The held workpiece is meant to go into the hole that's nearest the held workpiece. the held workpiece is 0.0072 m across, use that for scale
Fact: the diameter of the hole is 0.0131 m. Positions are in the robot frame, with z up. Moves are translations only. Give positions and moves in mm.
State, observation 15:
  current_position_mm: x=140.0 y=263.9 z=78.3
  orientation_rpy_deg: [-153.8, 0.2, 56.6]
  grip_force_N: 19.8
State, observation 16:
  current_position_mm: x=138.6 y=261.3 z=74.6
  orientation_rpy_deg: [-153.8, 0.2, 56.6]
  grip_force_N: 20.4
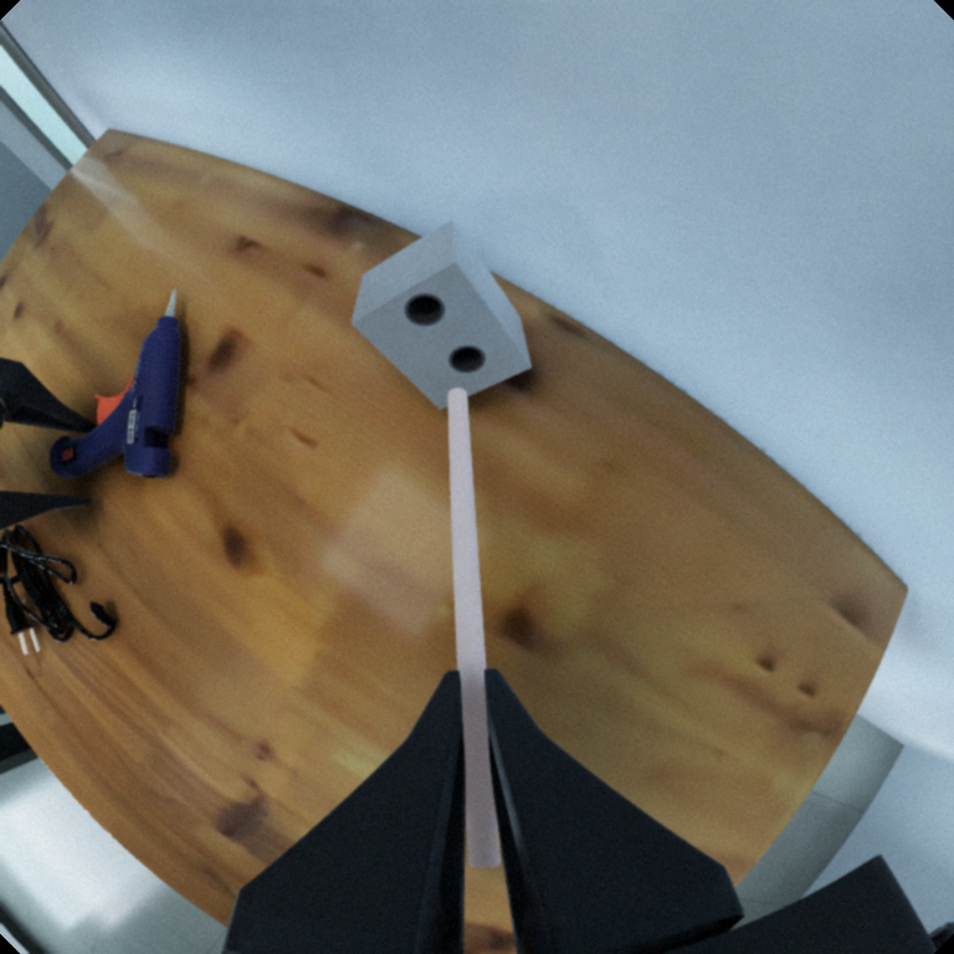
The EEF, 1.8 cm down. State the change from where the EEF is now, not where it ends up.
x=0.0 y=0.0 z=-18.0
